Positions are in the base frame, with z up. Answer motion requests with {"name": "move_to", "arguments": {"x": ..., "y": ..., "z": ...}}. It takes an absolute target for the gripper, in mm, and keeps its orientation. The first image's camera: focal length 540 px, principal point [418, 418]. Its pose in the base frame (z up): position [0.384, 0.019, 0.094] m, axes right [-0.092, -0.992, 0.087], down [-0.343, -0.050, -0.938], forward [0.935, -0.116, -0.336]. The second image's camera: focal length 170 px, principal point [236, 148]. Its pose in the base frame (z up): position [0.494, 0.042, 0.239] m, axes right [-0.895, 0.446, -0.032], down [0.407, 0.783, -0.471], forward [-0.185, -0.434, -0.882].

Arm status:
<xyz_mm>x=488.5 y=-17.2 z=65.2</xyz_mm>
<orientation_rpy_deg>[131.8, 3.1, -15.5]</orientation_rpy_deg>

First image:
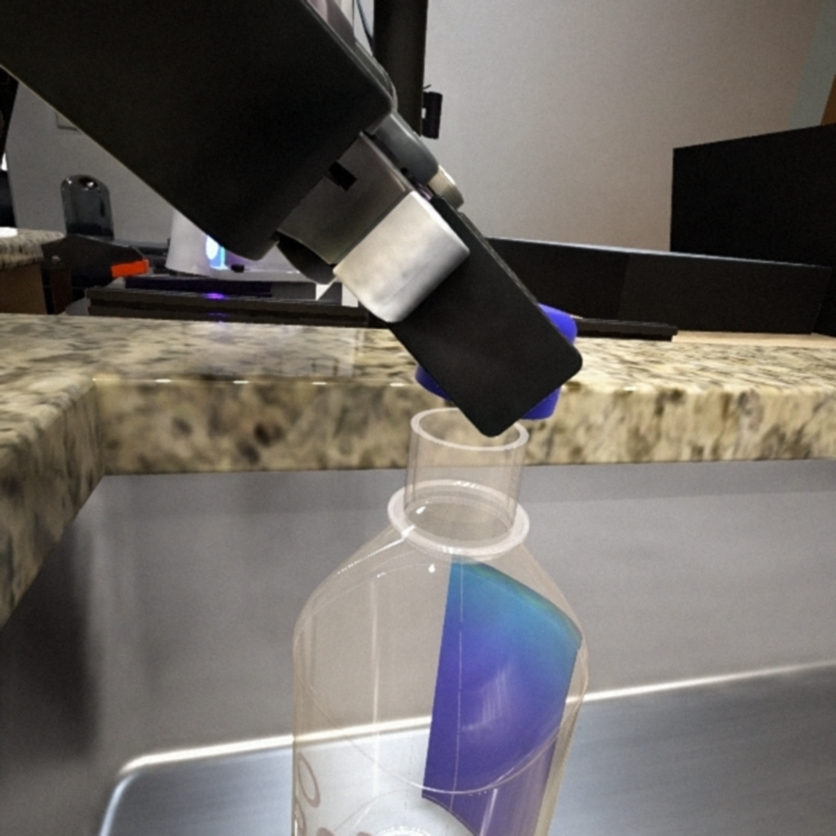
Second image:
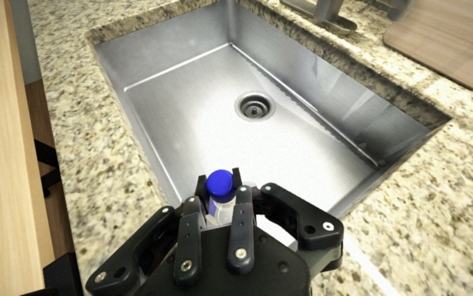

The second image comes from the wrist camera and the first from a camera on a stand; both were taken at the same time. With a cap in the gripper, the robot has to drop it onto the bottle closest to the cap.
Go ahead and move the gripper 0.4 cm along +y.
{"name": "move_to", "arguments": {"x": 488.5, "y": -13.2, "z": 65.2}}

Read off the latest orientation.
[131.8, 3.1, -15.5]
